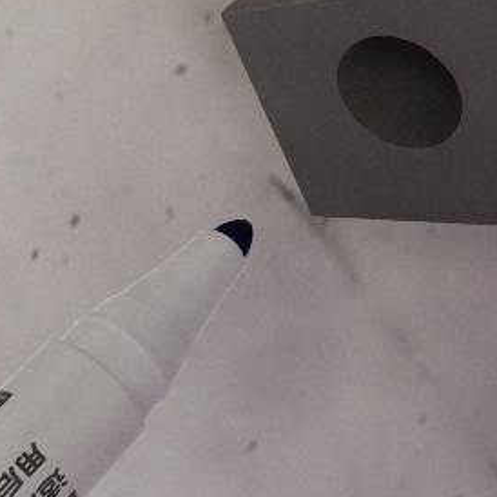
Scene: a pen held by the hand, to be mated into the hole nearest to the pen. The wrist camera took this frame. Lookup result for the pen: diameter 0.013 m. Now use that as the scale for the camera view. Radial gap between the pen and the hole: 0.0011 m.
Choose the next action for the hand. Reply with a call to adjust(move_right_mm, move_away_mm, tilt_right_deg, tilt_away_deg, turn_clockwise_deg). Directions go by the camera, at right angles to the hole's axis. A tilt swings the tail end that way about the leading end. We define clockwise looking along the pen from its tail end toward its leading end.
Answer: adjust(2.5, -4.9, 0, 0, 0)
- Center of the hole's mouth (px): (397, 93)
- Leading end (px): (249, 222)
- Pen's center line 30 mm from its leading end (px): (73, 409)
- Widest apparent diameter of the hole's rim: 135 px
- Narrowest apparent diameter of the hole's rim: 99 px
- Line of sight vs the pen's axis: 55°
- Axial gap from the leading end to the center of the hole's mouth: 24 mm
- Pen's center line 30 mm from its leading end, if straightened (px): (75, 410)
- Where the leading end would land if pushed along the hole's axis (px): (359, 102)
